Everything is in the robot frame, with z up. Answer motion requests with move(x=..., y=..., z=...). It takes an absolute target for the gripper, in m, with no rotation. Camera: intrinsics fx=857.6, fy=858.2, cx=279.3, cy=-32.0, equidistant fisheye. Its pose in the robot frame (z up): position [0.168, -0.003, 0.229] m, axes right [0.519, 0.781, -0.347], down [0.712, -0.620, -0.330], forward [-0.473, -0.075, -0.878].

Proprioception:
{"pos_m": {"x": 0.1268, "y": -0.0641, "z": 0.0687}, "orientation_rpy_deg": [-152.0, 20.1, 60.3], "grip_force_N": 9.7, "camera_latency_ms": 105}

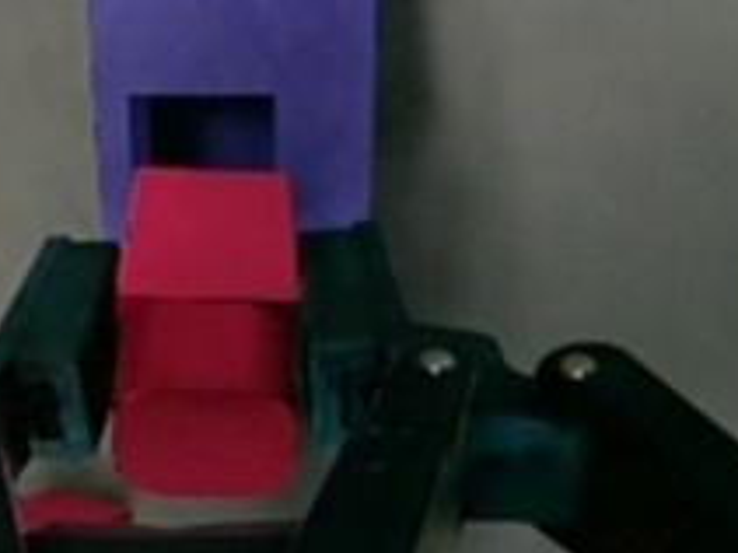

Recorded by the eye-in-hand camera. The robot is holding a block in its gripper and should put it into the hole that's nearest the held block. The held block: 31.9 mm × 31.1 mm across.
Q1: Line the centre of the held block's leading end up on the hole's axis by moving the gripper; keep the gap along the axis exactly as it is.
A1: move(x=0.1199, y=-0.0601, z=0.0738)

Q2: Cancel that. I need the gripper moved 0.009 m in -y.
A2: move(x=0.1268, y=-0.0731, z=0.0687)
